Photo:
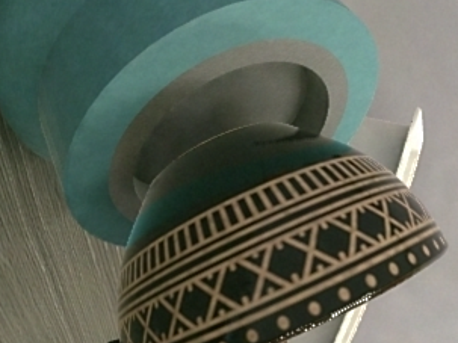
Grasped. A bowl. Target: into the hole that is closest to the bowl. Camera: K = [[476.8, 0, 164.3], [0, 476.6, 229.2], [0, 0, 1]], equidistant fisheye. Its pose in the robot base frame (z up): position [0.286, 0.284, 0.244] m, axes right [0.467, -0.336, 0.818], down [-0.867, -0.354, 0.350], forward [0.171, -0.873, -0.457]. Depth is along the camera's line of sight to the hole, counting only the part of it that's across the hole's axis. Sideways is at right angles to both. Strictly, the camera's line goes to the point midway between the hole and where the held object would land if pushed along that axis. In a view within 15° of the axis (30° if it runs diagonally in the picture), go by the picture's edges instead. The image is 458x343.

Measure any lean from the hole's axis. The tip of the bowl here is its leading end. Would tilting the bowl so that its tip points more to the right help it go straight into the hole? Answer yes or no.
no
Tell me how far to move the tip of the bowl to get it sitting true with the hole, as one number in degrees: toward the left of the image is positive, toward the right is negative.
5°
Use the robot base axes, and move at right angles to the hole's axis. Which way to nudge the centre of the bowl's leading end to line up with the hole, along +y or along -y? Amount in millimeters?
11 mm -y
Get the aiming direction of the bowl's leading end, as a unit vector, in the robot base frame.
[0.64, 0.24, -0.73]
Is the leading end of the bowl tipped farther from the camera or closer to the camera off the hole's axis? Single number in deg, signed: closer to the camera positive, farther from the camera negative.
14
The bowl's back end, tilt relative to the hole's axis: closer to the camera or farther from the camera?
Farther
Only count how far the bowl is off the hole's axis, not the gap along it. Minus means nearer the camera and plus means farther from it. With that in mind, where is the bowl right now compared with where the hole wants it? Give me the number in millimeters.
-11 mm
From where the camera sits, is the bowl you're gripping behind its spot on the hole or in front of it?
In front
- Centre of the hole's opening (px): (237, 148)
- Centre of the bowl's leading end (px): (219, 162)
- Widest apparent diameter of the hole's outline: 218 px
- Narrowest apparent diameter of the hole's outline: 121 px
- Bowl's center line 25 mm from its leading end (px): (250, 226)
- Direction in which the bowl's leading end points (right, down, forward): [-0.38, -0.90, 0.23]
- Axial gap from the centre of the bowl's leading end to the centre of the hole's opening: 8 mm
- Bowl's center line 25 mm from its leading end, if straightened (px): (252, 218)
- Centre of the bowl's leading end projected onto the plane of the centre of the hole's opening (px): (209, 145)
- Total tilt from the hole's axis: 15°
